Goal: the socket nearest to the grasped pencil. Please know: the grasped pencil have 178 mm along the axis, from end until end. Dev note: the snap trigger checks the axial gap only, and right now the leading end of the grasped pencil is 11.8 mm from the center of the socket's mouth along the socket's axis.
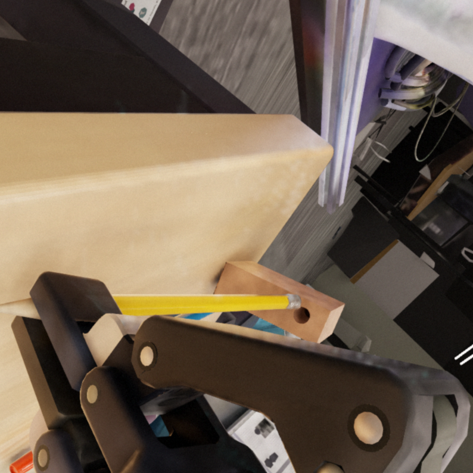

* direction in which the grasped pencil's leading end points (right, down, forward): [0.55, 0.05, 0.83]
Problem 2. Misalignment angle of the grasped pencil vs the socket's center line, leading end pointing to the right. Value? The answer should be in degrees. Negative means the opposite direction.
11
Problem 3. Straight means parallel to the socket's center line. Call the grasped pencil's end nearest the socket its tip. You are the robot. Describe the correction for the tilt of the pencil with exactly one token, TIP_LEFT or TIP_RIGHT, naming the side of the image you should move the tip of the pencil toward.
TIP_LEFT
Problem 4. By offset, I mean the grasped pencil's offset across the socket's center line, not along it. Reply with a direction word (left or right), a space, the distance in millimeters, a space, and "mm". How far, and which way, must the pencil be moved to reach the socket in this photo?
right 0.9 mm
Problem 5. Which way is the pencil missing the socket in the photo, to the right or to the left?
It's missing it to the left.
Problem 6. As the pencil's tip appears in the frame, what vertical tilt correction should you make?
Tip tilted up
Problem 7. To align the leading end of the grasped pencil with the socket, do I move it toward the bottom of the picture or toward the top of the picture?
down
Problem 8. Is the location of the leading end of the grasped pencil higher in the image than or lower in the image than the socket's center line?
higher
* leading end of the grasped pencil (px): [294, 301]
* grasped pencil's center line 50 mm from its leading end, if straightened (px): [266, 310]
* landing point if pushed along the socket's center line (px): [300, 299]
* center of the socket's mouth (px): [301, 315]
